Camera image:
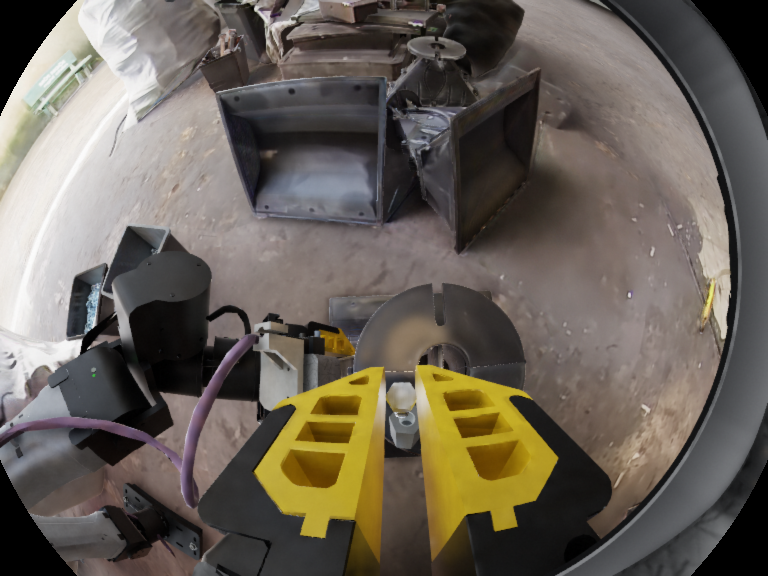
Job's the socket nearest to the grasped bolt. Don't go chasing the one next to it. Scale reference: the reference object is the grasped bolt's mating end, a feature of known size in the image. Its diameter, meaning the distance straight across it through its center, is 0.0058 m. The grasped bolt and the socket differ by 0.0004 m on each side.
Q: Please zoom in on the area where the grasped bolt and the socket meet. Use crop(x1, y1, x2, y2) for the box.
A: crop(340, 370, 440, 470)
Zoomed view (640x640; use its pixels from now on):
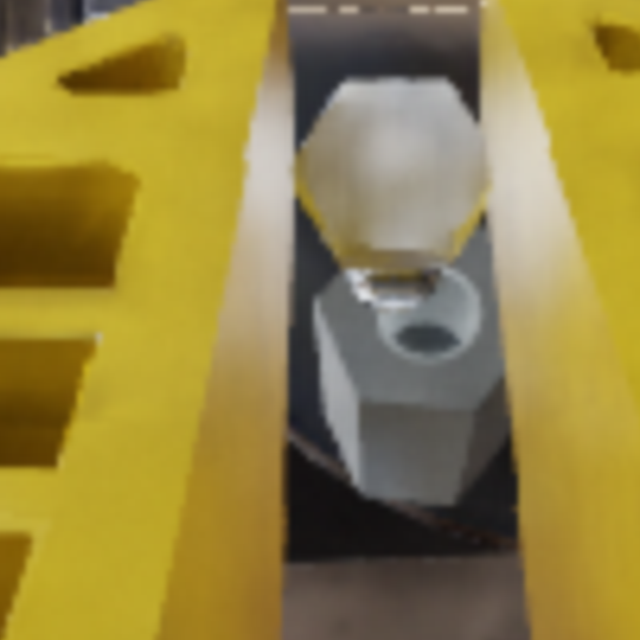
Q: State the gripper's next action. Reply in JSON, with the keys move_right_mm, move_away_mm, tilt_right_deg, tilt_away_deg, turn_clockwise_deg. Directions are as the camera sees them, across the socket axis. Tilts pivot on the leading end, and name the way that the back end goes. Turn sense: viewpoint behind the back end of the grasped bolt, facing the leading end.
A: {"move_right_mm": 2.6, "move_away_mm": 2.4, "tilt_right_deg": 0, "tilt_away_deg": 3, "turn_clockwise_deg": 0}
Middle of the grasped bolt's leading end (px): [393, 272]
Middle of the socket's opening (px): [429, 312]
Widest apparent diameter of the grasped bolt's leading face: 91 px
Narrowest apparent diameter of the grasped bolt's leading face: 85 px
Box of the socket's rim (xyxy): [383, 270, 474, 355]
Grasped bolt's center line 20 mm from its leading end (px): [395, 185]
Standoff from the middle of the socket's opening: 17.4 mm
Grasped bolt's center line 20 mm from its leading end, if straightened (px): [397, 165]
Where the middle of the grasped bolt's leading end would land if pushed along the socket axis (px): [391, 341]
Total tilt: 3°
